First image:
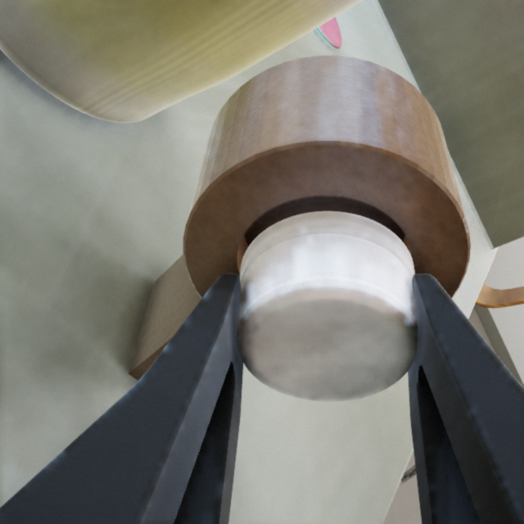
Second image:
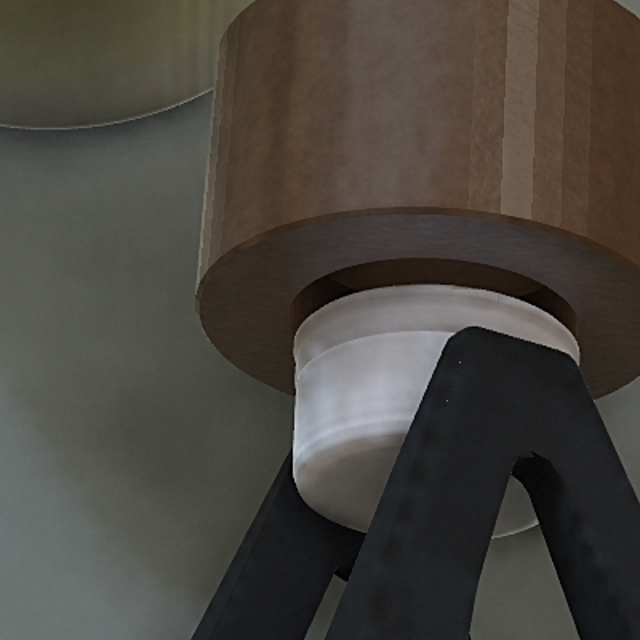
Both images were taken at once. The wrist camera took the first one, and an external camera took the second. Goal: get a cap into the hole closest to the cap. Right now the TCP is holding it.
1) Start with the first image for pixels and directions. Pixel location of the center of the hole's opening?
[323, 265]

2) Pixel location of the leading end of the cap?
[326, 277]

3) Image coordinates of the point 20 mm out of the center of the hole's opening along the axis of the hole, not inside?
[322, 349]

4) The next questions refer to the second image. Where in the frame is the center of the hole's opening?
[433, 325]

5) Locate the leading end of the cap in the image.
[437, 348]

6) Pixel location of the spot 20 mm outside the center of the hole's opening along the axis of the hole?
[425, 491]

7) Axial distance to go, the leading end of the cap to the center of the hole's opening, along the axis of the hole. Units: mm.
2.9 mm

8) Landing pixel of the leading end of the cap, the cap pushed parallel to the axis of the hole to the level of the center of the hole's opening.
[438, 324]

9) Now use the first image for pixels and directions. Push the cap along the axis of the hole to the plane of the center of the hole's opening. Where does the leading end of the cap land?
[326, 266]

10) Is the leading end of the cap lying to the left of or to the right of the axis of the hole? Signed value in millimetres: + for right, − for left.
0.5

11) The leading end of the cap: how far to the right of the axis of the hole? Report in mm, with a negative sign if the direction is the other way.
0.5

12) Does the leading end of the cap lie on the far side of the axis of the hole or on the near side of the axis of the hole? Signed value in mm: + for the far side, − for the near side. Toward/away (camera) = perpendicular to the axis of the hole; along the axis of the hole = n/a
0.3
